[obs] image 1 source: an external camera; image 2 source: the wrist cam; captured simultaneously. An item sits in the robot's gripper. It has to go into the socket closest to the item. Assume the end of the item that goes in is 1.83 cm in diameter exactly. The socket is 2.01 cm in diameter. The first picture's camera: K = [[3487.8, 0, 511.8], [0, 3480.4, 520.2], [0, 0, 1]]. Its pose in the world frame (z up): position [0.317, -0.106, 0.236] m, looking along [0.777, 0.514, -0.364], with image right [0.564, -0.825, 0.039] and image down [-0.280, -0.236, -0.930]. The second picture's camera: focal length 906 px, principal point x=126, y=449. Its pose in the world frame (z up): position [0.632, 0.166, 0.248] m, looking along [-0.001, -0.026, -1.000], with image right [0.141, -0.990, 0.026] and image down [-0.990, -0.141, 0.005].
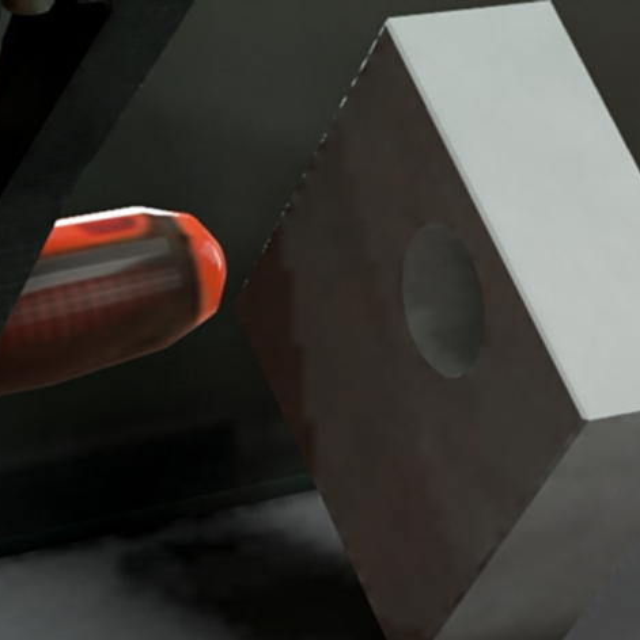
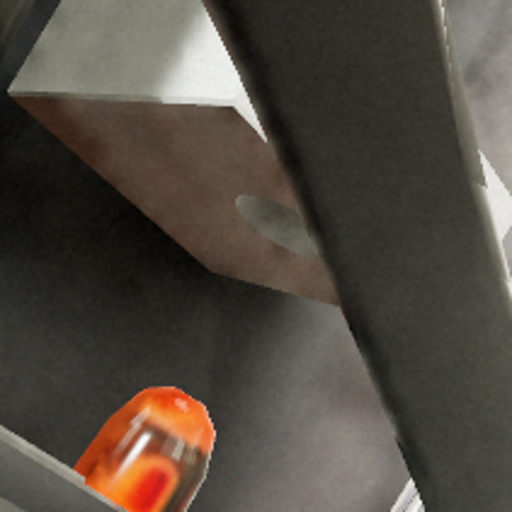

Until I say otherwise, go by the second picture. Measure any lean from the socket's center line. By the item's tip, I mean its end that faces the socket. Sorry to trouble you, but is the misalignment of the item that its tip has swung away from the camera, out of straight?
No

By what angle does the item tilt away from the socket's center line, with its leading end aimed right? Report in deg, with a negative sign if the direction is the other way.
1

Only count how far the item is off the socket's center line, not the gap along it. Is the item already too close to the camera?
Yes
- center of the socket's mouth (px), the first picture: x=442, y=300
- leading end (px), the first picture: x=215, y=260
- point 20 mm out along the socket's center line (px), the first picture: x=309, y=322
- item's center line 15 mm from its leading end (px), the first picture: x=106, y=287
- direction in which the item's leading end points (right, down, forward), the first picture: [0.85, -0.25, 0.46]
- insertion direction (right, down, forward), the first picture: [0.84, -0.17, 0.52]
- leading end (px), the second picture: x=189, y=396
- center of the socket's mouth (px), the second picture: x=287, y=229
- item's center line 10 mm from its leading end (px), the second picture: x=155, y=450
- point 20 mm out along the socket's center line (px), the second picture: x=226, y=332
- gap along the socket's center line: 33 mm
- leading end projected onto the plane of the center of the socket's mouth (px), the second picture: x=298, y=213
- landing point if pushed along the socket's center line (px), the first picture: x=443, y=227
